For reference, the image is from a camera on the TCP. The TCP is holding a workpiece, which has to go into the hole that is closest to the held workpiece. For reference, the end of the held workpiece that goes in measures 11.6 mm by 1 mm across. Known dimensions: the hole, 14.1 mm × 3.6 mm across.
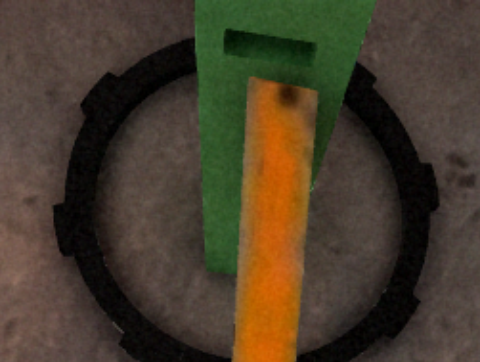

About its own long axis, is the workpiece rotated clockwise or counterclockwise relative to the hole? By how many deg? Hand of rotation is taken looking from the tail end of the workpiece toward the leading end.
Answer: clockwise, 7.3 degrees
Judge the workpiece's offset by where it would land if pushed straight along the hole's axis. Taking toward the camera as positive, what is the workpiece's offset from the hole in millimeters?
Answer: -2.5 mm
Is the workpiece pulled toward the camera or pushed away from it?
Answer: pushed
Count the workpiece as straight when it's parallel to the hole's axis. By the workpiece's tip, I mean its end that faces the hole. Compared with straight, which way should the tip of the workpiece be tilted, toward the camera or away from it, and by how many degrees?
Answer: Away from the camera, 13.1°
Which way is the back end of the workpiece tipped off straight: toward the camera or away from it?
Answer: The back end is tipped away from the camera.
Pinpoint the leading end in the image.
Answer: (283, 84)
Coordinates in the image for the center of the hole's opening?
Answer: (270, 48)
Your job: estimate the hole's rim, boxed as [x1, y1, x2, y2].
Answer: [223, 28, 318, 68]
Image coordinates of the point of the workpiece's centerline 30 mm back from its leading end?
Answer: (270, 285)
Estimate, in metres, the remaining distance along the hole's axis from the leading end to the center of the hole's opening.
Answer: 0.0029 m
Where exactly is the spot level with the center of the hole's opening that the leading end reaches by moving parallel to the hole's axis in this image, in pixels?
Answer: (285, 67)
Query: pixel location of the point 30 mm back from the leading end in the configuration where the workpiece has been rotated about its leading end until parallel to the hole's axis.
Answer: (271, 268)
